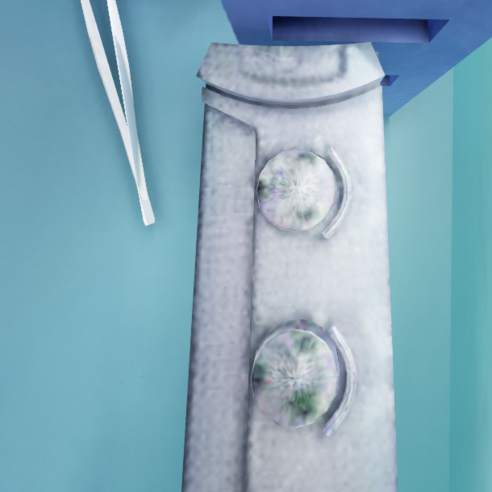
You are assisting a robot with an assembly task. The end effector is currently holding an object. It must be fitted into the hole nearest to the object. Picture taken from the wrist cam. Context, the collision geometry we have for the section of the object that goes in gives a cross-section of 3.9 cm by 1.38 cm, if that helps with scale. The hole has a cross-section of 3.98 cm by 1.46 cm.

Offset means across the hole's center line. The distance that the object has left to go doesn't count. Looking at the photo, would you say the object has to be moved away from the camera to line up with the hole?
Yes
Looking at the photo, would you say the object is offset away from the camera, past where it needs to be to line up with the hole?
No
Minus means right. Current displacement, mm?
14.4 mm
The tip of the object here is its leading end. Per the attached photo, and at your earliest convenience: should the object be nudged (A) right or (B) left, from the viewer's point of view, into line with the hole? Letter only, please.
A
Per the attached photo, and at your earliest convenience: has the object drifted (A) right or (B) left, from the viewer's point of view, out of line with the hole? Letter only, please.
B
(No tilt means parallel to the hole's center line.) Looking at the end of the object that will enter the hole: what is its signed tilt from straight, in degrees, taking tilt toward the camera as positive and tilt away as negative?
3°
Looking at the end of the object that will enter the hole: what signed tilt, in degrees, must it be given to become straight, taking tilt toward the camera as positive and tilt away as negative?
-3°
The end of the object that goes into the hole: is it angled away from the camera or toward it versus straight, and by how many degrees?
Toward the camera, 3°
